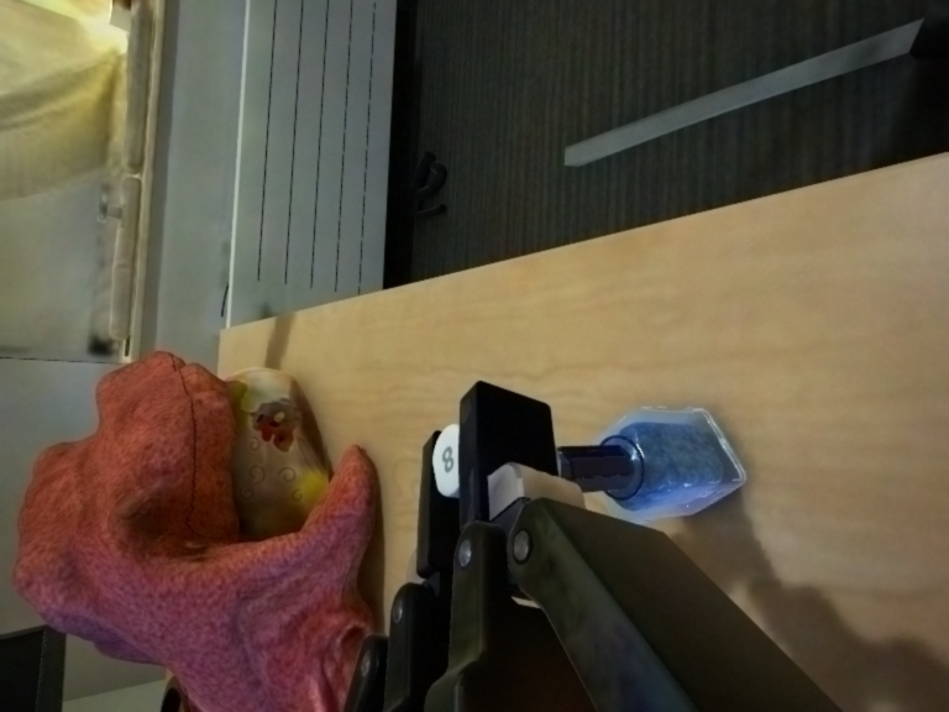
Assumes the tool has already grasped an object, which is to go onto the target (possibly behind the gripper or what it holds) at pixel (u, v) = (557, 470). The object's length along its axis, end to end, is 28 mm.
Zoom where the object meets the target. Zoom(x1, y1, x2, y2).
zoom(380, 360, 620, 600)
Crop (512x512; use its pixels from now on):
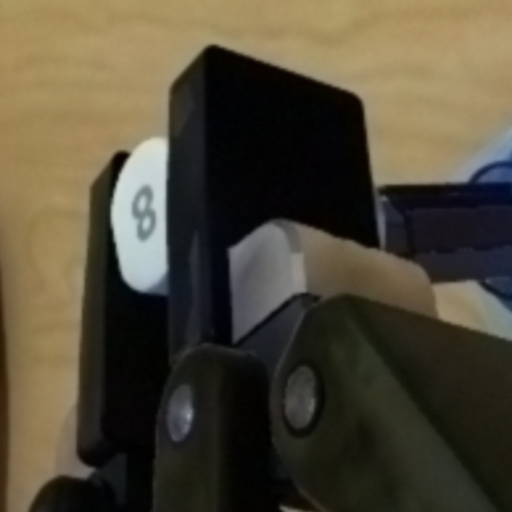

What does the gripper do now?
Tilt the object's rear end 7.4° down in the image and 3.1° towards the camera, pivoting on its leading end. Shift the object 1 mm down in the image and 2 mm away from the camera. Then slide it straight on.

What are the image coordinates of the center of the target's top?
[377, 237]

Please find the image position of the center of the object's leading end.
[339, 233]

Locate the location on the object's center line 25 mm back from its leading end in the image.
[164, 214]

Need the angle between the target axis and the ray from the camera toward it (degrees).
46.7°

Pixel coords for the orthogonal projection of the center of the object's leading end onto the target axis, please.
[331, 240]

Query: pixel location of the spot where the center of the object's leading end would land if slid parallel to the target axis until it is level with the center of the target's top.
[386, 230]
